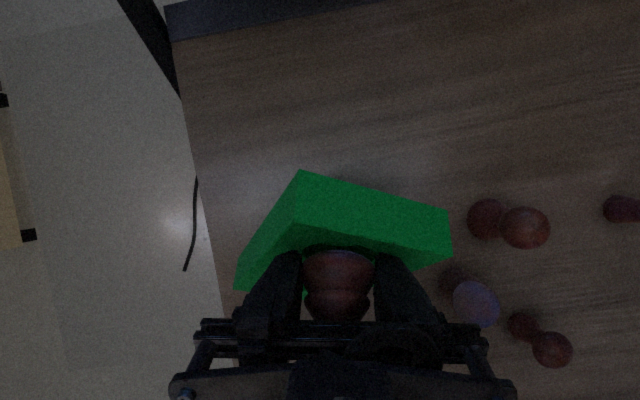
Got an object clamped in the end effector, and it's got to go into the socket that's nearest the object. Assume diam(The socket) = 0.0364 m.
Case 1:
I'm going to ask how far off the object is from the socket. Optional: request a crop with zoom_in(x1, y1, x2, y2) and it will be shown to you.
zoom_in(240, 200, 390, 350)
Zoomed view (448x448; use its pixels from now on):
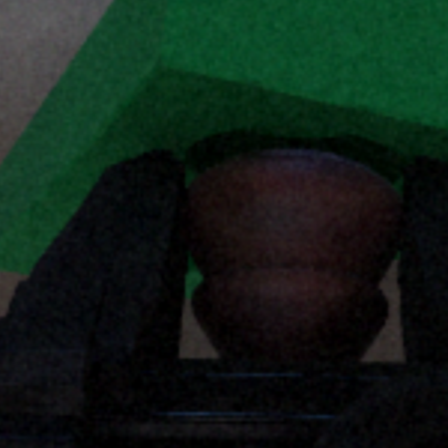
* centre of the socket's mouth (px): (293, 166)
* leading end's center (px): (292, 185)
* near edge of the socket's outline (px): (295, 126)
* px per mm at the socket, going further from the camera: 2.0
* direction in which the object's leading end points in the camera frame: [0.05, -0.83, 0.56]
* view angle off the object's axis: 66°
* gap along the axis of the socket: 5.9 mm
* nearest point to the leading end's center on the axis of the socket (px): (292, 201)
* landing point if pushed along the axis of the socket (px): (293, 149)
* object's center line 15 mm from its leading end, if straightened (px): (288, 283)

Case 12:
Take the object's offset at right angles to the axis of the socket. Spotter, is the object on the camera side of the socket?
Yes

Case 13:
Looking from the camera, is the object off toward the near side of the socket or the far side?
Near side

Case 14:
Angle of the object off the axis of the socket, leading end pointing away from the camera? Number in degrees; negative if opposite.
+6

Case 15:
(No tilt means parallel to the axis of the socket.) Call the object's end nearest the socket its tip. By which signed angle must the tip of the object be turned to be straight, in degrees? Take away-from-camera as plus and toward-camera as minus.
-6°

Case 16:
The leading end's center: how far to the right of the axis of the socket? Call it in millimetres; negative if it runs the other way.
-0.1
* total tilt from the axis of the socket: 6°
